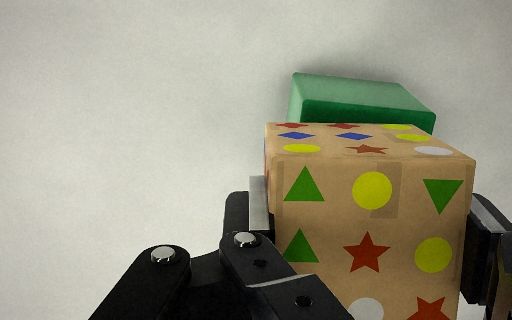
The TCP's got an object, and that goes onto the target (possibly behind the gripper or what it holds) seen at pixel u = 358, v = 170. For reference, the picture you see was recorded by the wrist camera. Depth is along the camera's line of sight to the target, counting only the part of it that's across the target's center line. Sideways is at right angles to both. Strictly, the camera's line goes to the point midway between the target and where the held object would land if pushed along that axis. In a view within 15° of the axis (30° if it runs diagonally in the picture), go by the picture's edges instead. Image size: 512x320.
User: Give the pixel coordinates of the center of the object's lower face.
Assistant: (334, 193)
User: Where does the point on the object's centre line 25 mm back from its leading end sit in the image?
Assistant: (347, 217)
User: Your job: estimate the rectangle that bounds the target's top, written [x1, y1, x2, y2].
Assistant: [285, 100, 438, 233]
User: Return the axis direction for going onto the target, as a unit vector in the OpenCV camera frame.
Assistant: [-0.02, -0.38, 0.93]
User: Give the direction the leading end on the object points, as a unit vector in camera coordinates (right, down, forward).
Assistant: [-0.02, -0.24, 0.97]
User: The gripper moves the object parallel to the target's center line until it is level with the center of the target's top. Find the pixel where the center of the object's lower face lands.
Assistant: (331, 185)
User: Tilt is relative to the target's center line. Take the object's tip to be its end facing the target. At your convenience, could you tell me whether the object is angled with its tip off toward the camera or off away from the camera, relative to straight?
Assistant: Away
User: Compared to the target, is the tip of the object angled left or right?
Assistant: Left.
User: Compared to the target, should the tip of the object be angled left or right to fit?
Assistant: Right.
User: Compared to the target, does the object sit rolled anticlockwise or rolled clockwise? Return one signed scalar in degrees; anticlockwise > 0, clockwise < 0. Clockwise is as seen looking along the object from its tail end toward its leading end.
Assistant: 5
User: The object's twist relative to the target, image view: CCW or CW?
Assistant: CCW
